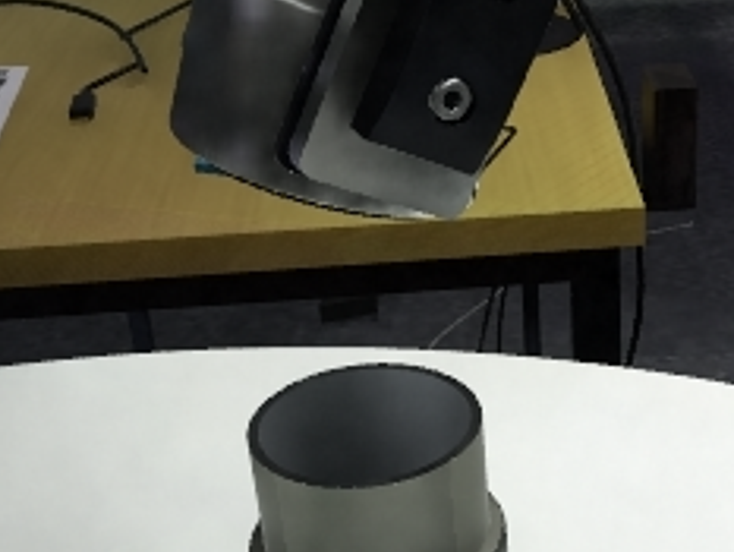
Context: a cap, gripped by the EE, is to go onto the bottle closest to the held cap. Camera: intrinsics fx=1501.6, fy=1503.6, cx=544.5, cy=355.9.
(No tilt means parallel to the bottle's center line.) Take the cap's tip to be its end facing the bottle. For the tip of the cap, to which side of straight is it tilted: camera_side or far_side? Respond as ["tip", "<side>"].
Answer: ["tip", "camera_side"]
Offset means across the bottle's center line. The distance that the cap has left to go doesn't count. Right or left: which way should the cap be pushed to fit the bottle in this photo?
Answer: It should be pushed to the right.
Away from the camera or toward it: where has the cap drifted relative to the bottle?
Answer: Away from it
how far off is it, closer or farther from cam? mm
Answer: farther, 5.3 mm
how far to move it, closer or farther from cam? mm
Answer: closer, 5.3 mm
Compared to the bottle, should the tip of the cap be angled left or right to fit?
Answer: Right.
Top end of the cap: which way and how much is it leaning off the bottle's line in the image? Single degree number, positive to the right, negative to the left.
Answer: 19°
